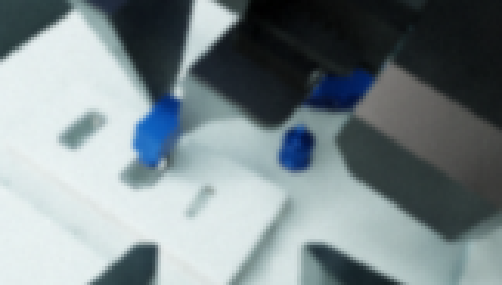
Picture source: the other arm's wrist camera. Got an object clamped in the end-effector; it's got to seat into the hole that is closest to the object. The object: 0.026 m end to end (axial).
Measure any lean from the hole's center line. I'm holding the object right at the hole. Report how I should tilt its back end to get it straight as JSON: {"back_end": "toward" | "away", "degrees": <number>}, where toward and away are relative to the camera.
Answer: {"back_end": "away", "degrees": 9}

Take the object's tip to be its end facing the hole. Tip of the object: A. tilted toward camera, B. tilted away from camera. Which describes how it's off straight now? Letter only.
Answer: B

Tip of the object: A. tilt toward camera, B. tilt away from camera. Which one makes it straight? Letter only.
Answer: A

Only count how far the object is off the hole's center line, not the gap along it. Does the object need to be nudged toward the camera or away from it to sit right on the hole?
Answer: Toward it

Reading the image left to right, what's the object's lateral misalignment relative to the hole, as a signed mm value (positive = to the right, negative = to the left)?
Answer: +4.4 mm

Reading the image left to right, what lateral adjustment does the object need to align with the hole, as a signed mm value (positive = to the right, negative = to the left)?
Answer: -4.4 mm

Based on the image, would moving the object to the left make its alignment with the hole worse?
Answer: No

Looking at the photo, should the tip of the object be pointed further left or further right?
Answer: It should be pointed further right.

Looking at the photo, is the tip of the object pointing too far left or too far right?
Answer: It's pointing too far left.

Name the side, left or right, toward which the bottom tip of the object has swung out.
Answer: left
